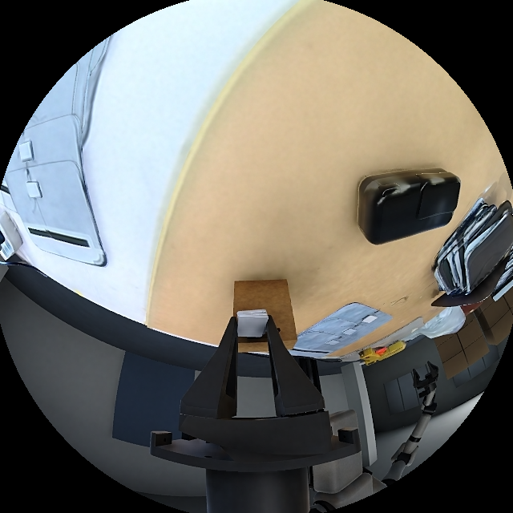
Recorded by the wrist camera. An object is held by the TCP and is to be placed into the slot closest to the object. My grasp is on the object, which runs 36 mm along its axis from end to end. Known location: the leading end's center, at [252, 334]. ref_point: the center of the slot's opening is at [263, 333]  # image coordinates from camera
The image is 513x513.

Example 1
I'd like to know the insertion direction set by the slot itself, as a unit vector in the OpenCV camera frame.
[0.00, 0.73, 0.69]

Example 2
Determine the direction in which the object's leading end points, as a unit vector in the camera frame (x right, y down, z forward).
[-0.01, 0.76, 0.65]

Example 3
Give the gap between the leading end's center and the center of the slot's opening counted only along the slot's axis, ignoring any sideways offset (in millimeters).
0 mm

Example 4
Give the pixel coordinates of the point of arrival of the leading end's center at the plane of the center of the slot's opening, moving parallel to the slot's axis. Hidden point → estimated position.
[252, 334]

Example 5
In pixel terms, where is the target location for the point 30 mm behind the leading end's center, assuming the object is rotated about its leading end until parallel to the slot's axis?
[251, 318]

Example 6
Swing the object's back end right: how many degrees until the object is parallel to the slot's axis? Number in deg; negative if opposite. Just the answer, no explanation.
0

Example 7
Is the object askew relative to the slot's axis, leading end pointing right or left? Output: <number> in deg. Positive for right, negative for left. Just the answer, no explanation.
0

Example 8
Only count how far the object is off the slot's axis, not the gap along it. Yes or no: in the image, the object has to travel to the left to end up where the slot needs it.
No

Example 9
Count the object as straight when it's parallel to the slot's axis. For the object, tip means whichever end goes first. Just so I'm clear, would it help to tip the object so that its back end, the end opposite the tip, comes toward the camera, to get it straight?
Yes

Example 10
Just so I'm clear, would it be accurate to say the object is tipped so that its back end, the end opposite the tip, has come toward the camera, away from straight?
No

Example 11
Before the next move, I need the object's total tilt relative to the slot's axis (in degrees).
3 deg
